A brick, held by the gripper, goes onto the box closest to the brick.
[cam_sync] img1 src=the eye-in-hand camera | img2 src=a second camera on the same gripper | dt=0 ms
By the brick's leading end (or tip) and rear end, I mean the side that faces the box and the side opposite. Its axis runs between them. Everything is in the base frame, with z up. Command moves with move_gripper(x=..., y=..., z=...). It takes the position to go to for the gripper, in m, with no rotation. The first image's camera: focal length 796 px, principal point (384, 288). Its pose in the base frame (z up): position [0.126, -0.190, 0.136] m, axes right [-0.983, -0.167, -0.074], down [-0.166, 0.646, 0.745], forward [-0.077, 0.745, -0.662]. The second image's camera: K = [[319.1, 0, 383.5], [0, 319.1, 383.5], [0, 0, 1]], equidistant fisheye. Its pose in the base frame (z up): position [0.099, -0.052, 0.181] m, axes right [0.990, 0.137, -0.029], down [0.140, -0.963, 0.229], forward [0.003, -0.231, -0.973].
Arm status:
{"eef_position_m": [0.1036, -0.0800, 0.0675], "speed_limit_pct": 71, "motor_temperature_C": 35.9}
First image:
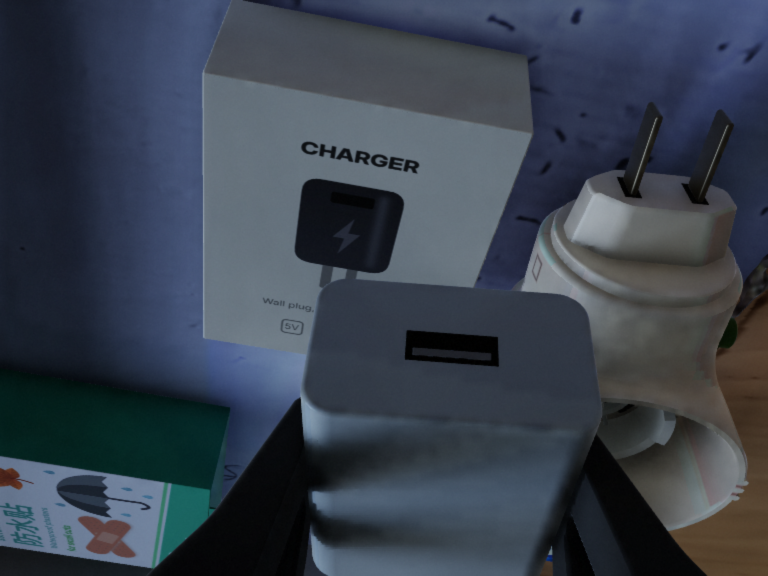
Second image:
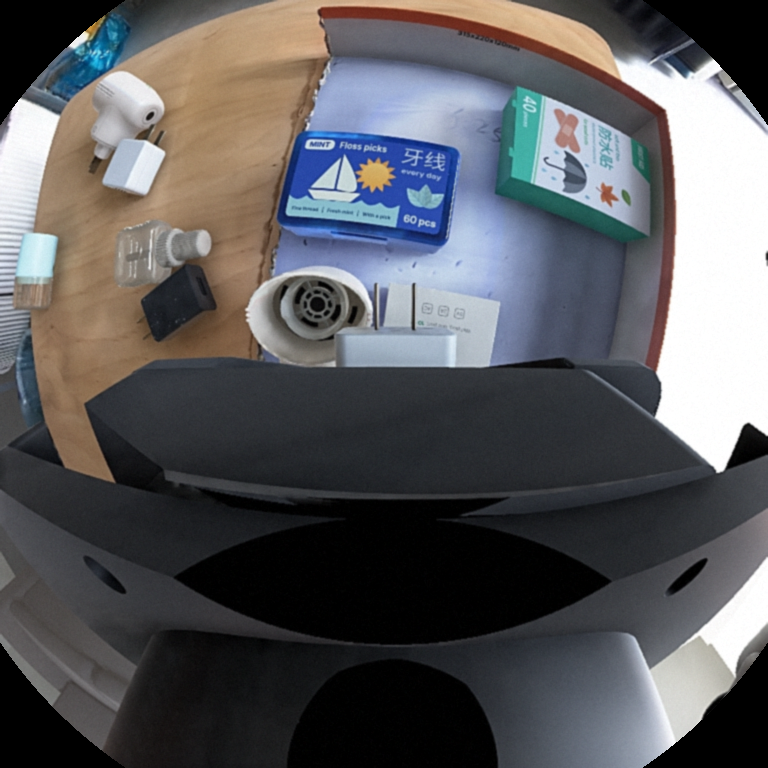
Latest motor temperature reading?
35.9 C
